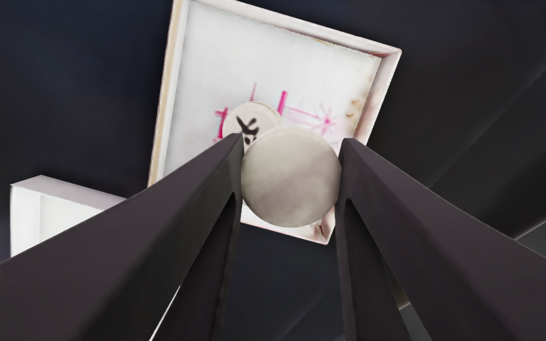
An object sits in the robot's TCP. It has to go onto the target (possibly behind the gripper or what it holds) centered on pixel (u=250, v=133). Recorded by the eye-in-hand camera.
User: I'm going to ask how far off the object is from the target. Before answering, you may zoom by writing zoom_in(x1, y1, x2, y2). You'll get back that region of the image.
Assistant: zoom_in(160, 30, 410, 280)
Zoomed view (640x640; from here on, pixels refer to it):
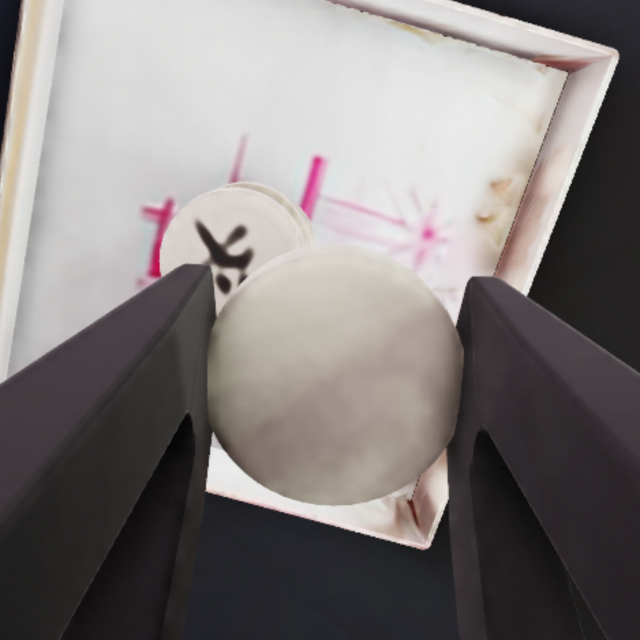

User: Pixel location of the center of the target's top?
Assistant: [231, 265]

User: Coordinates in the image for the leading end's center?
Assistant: [331, 359]

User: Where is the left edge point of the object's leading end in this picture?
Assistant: [216, 358]

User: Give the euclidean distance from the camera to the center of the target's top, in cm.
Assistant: 11.9 cm

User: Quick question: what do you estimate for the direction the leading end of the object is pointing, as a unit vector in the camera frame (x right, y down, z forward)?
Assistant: [0.06, -0.27, 0.96]

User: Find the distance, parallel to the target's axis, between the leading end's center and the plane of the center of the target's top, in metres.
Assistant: Hard to tell when looking along the axis: about 0.0400 to 0.0530 m. A look from the side would settle it.

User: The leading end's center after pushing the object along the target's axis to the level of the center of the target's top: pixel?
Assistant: [328, 288]

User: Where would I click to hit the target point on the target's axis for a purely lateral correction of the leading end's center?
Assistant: [178, 325]

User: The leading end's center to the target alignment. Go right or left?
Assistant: Left

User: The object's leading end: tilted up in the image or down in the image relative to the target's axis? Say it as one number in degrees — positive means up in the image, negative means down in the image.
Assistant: -1.0

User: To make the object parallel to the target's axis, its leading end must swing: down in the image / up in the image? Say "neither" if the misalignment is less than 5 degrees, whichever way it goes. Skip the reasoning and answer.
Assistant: neither

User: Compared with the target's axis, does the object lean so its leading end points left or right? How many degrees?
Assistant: 0.4 degrees right

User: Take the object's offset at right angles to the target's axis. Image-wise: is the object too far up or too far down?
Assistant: Too far down
